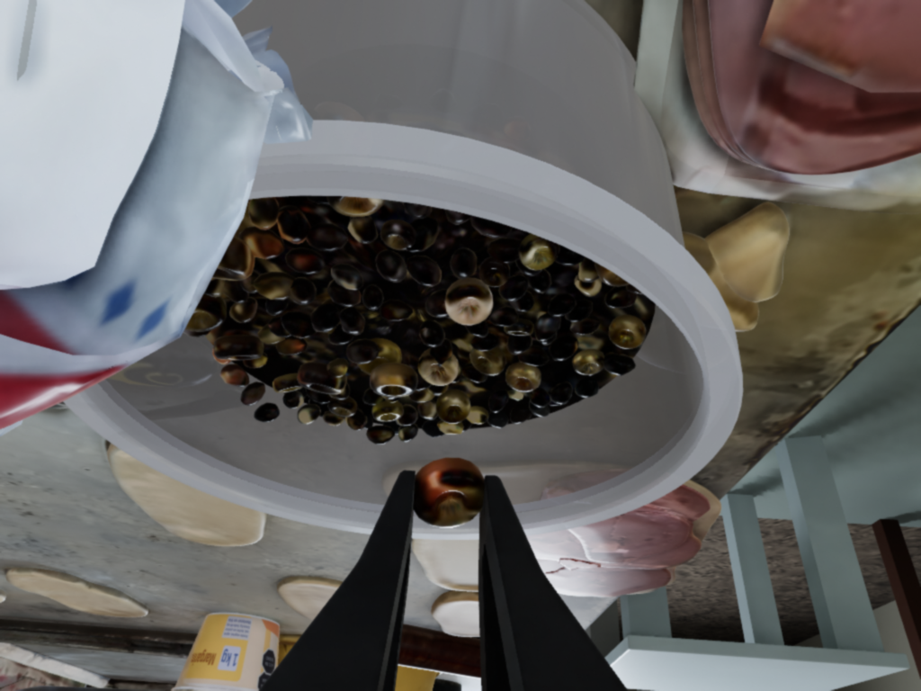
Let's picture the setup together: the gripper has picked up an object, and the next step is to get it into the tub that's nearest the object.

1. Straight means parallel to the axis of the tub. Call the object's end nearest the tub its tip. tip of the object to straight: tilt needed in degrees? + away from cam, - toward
-22°

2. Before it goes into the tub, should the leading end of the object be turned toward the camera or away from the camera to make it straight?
toward

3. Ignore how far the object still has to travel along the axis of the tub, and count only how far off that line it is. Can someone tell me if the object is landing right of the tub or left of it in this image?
It's landing right of it.

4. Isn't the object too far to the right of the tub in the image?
Yes

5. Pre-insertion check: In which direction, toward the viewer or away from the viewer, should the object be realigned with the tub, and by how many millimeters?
Away from the viewer, 28.0 mm

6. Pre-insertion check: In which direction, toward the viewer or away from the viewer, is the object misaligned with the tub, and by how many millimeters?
Toward the viewer, 28.0 mm

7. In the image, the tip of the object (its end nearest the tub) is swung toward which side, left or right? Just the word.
left
